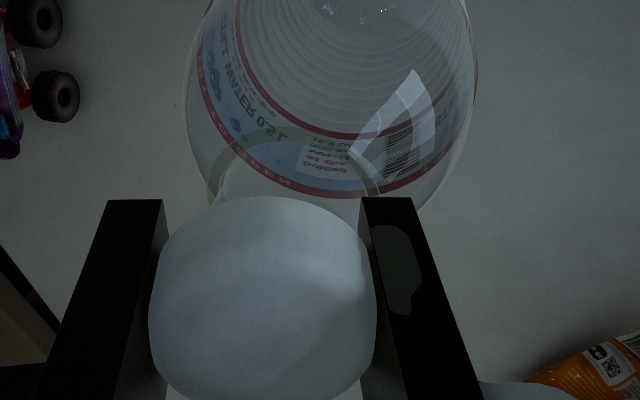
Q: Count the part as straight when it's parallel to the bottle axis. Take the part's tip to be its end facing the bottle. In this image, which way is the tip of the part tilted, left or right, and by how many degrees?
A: Left, 12 degrees

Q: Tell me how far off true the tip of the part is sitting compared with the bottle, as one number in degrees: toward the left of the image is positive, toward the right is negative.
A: 12°

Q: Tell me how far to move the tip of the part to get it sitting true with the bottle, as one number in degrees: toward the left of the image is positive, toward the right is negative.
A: -12°

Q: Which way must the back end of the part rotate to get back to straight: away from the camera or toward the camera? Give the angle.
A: Away from the camera, 5°

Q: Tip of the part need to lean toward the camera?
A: Yes

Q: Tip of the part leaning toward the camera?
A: No
